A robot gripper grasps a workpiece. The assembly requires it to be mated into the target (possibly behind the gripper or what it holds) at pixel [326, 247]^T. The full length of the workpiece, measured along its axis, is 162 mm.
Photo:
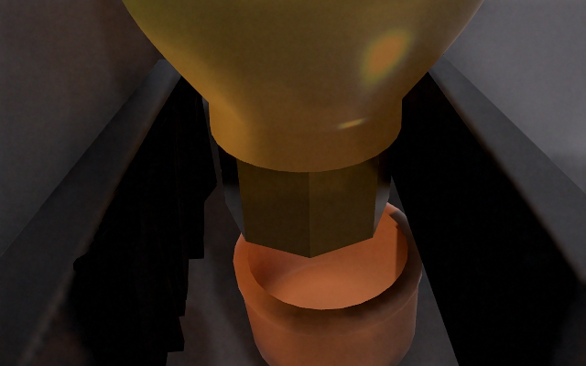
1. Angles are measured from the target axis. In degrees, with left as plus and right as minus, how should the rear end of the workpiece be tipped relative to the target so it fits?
+4°

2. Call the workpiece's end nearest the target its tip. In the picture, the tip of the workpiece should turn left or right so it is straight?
right

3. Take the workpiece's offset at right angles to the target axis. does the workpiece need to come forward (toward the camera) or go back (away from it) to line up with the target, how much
forward, 2 mm

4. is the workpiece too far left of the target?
yes

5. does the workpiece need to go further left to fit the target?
no

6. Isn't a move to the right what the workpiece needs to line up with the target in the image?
Yes
